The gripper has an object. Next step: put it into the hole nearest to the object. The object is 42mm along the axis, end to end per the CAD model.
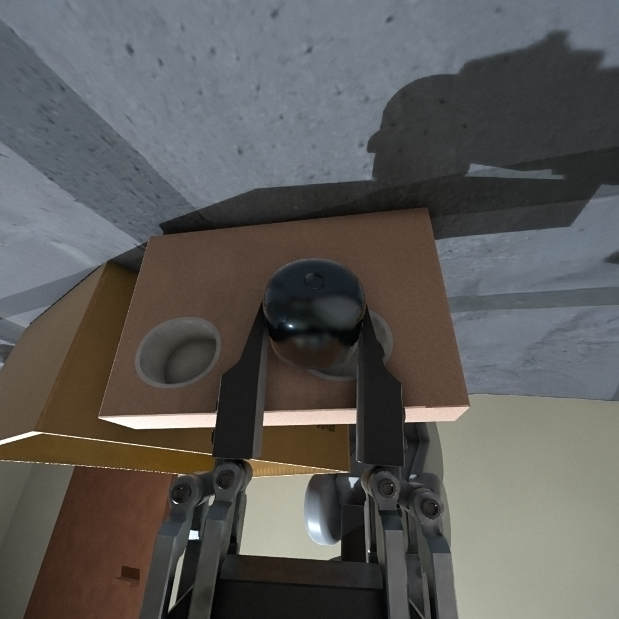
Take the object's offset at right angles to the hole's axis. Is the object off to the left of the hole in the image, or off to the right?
It's off to the left.

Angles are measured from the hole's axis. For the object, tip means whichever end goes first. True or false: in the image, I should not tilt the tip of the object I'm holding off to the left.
True

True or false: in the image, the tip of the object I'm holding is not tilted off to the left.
False

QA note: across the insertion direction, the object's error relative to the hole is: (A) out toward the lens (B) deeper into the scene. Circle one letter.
B

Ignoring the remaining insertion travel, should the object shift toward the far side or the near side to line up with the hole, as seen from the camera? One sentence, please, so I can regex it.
It should shift toward the near side.
